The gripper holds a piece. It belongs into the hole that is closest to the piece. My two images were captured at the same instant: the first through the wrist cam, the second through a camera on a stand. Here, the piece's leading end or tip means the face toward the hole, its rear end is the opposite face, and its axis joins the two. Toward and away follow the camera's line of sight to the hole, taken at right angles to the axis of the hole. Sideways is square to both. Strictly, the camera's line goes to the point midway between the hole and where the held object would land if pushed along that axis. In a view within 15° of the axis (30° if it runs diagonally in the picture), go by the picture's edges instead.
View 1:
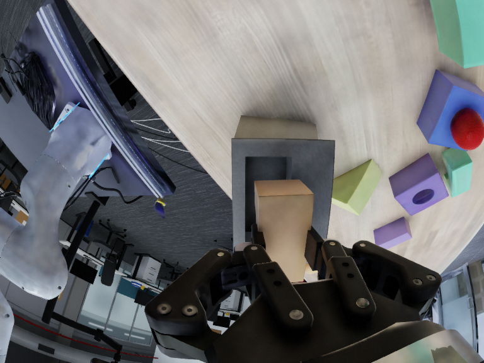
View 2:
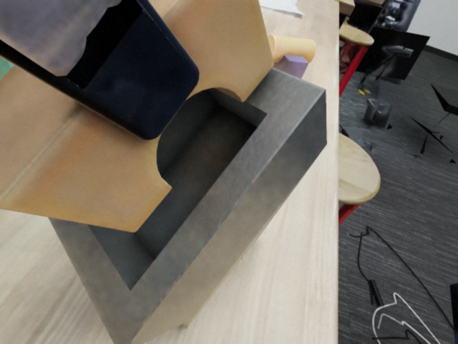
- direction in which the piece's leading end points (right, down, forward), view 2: [0.34, 0.36, 0.87]

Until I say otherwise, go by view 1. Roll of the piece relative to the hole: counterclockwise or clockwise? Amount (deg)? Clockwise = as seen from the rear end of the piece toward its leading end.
1° counterclockwise
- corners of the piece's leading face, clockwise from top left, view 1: (254, 180), (299, 179), (293, 255), (254, 257)
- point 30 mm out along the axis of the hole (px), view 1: (272, 213)
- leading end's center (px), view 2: (175, 123)
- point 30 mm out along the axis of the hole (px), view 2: (98, 140)
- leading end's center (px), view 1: (275, 221)

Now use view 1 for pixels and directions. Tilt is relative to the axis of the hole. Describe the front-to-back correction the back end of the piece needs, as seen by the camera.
Leaning toward the camera

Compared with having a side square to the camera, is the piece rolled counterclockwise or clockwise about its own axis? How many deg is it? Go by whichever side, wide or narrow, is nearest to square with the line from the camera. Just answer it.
19° clockwise
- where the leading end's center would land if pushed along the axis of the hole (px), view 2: (182, 128)
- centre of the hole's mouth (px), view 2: (166, 171)
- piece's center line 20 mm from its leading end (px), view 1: (279, 232)
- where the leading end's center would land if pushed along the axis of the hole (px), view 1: (275, 219)
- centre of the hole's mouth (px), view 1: (267, 201)

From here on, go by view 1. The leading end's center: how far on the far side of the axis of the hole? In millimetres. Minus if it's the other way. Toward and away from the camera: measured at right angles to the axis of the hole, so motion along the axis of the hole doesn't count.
18

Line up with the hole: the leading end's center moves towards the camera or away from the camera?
towards
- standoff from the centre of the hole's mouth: 4 mm
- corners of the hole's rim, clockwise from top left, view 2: (195, 73), (268, 113), (130, 292), (84, 219)

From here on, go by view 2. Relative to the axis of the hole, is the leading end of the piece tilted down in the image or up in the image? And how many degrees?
5° down
